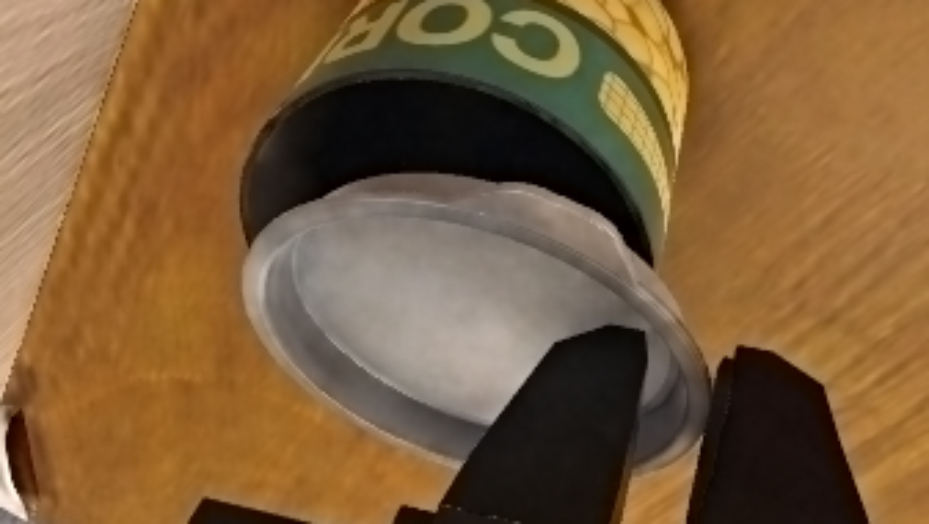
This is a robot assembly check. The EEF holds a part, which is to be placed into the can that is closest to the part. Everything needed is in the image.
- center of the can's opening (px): (441,259)
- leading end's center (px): (484,317)
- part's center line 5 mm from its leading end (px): (474,346)
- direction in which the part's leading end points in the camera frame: [0.26, -0.74, 0.62]
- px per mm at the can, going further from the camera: 4.8
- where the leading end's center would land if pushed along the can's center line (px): (498,278)

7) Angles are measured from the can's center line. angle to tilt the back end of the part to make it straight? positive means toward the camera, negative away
+10.9°

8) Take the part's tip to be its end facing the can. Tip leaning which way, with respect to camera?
Toward the camera.

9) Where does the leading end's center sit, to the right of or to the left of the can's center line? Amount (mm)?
right, 9.1 mm

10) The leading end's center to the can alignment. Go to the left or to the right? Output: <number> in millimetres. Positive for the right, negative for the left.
-9.1
